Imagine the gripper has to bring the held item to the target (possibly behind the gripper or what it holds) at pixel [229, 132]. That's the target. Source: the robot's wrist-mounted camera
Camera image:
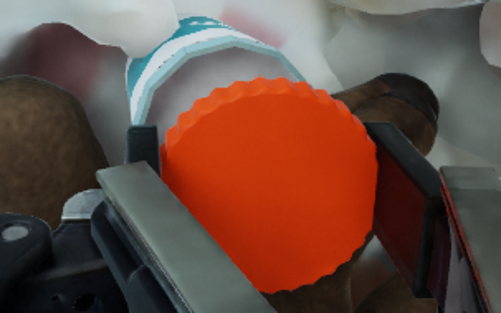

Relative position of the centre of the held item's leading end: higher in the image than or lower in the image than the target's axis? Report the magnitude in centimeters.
lower, 0.8 cm
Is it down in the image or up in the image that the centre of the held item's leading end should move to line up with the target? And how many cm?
up, 0.8 cm
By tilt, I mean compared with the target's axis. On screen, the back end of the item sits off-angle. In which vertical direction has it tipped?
Down
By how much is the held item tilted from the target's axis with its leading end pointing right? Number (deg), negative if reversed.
7
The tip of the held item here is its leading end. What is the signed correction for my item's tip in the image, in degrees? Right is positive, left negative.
-7°
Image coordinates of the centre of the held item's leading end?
(262, 179)
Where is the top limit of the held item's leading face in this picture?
(268, 74)
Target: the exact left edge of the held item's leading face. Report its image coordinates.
(150, 179)
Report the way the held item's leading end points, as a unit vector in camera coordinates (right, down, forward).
[-0.01, -0.28, 0.96]
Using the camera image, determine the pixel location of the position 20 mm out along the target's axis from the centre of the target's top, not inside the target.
(253, 167)
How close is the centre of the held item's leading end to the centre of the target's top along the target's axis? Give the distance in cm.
0.9 cm
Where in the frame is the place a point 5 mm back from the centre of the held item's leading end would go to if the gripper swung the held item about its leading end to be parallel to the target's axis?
(269, 189)
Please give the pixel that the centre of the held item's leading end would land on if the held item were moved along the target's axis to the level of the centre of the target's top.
(250, 163)
